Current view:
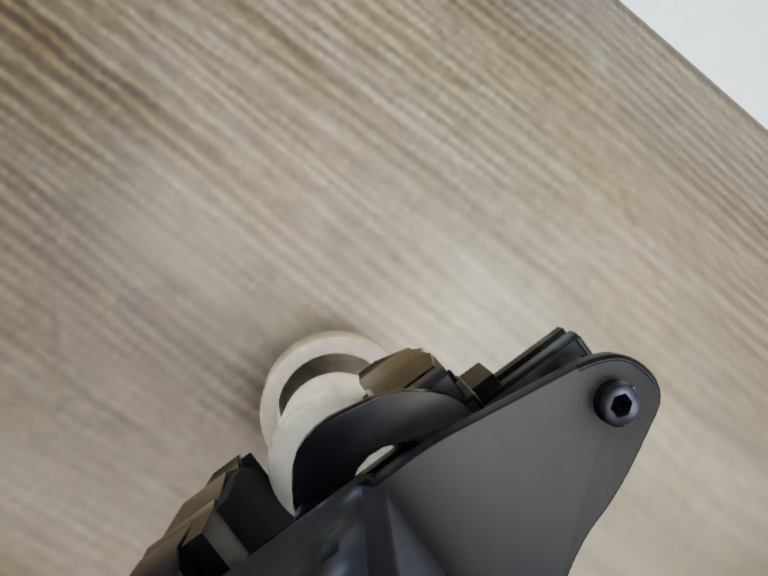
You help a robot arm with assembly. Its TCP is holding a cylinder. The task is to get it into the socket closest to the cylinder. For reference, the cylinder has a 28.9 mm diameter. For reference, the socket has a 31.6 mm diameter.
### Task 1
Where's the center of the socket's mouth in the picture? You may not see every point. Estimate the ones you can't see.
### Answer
[337, 412]
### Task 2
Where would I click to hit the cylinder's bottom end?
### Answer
[338, 428]
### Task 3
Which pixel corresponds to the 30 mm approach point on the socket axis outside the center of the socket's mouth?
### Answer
[344, 443]
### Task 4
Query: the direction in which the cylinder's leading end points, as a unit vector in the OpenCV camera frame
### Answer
[-0.05, -0.04, 1.00]
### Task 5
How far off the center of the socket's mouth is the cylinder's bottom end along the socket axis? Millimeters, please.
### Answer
Hard to tell when looking along the axis: about 0 to 19 mm. A side view would help.
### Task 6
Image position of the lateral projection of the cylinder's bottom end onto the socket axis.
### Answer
[339, 421]
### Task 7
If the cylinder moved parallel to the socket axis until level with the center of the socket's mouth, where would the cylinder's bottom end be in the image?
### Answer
[336, 418]
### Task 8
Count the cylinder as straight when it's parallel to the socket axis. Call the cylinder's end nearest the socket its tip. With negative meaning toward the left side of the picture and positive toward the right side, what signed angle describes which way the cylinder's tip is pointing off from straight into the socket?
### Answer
+4°
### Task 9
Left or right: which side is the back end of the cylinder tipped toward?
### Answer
Left
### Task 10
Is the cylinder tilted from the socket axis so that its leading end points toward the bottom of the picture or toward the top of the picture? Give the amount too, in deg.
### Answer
1 degree down
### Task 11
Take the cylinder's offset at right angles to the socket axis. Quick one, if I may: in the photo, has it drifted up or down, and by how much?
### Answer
Down, 1.7 mm
